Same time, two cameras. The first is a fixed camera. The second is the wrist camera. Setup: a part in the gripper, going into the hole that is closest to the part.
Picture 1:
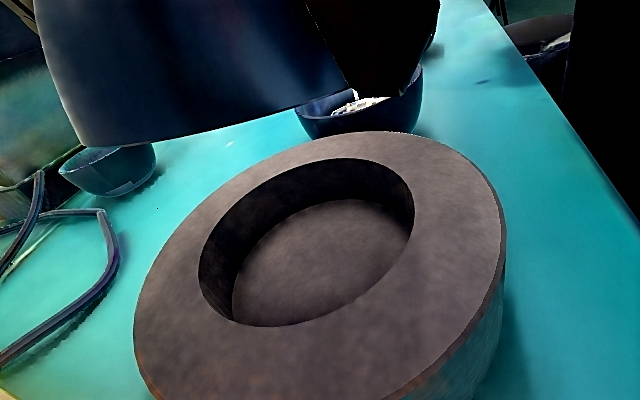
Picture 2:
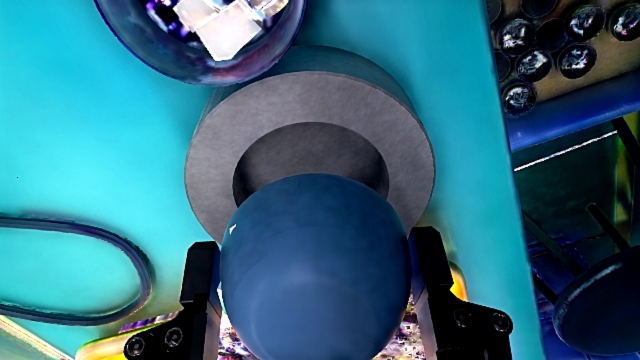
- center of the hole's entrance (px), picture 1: [300, 221]
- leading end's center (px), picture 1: [242, 96]
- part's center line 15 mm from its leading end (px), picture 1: [218, 18]
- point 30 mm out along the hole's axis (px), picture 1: [253, 129]
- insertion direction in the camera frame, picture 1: [0.32, 0.75, 0.58]
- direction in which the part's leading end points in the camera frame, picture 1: [0.21, 0.86, 0.46]
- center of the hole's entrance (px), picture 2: [311, 191]
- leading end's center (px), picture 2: [315, 256]
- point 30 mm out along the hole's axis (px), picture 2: [314, 243]
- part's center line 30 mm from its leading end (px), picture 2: [317, 322]
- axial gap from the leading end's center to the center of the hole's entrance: 37 mm
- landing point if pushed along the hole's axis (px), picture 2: [311, 188]
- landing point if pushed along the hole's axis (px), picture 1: [303, 218]
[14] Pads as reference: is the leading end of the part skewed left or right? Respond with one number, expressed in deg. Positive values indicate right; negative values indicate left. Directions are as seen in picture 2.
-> 0
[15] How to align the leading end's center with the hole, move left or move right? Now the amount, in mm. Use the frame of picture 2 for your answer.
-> 0 mm
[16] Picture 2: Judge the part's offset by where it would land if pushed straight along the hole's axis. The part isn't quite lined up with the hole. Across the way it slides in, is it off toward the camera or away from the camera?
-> toward
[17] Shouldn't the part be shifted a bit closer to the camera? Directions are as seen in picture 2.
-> No
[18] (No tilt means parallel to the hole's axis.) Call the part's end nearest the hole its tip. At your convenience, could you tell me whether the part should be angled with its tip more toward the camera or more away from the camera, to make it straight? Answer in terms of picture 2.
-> Toward
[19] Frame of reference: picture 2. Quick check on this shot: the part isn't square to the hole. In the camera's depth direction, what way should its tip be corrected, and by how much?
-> Toward the camera, 11°
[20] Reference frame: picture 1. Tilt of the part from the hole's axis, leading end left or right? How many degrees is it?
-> left, 9°
